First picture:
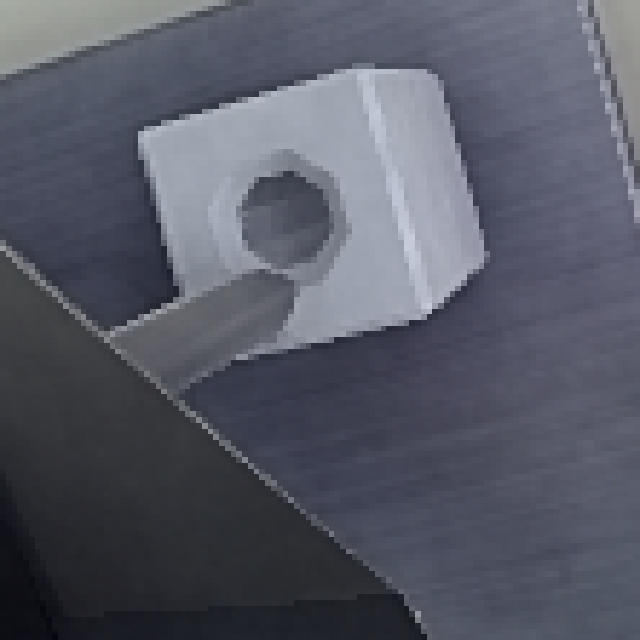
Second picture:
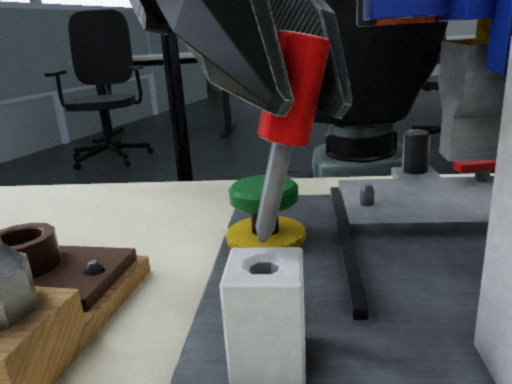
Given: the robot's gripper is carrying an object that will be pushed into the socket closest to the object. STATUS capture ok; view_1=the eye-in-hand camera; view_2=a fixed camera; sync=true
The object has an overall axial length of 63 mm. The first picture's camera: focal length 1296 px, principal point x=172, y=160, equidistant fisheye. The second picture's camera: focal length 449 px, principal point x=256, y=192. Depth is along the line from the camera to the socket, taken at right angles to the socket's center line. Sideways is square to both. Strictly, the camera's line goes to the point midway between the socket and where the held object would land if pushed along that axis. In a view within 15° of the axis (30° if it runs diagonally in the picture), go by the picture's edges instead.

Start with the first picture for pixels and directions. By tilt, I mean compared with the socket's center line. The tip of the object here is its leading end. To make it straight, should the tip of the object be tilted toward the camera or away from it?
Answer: The tip should be tilted 14° away from the camera.
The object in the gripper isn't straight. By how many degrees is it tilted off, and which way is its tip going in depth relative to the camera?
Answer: 14°, tip toward the camera
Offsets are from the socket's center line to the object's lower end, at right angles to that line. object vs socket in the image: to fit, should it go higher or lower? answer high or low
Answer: high
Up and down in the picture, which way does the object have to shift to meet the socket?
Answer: Up
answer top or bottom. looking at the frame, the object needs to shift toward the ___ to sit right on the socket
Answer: top
